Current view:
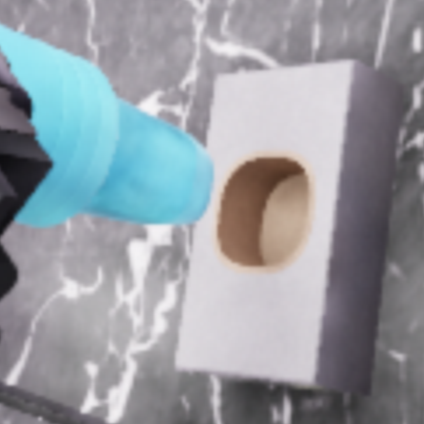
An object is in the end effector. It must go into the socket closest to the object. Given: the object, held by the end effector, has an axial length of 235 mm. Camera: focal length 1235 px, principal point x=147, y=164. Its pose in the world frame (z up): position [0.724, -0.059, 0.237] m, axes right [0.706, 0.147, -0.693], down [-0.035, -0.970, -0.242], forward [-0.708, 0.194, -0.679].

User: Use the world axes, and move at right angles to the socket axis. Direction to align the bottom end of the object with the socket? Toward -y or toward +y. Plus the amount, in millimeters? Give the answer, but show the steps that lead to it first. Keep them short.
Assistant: Move toward the bottom of the picture ≈ -0.2 mm, along [-0.26, -0.97, 0.00]
Move further from the camera ≈ 8.6 mm, along [-0.97, 0.26, 0.00]
y: -0.2 × -0.97 + 8.6 × 0.26 = 2.4 mm
=> 2.4 mm +y

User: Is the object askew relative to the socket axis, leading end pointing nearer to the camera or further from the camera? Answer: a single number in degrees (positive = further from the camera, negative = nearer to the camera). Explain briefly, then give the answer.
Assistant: Leading end at x=189, y=187
30 mm back along its center line: x=82, y=151
If it were straight, that would be at x=81, y=150
The difference has a component of 1.2 px nearer to the camera
At about 3.42 px/mm, that's 1.2 / 3.42 = 0.4 mm
Its tail end leans asin(0.4 / 30) = 1° that way, so its leading end points further from the camera
=> +1

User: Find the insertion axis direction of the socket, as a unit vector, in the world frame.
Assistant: [0.00, 0.00, -1.00]

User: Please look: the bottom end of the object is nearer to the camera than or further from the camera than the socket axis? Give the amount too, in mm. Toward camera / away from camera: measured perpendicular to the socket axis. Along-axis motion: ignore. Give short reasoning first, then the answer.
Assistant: Leading end at x=189, y=187, socket at x=262, y=211
Gap along the axis ≈ 33.3 mm
Pushed straight in, it lands at x=289, y=221
Its miss has a component of 29.1 px nearer to the camera
Scale that way ≈ 3.39 px/mm
Offset = 29.1 / 3.39 = 8.6 mm
=> 8.6 mm nearer

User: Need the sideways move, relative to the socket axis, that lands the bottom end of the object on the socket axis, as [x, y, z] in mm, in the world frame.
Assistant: [-8.3, 2.4, 0.0]

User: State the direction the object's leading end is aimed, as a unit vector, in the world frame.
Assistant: [-0.01, 0.00, -1.00]
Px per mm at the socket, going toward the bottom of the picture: 4.4
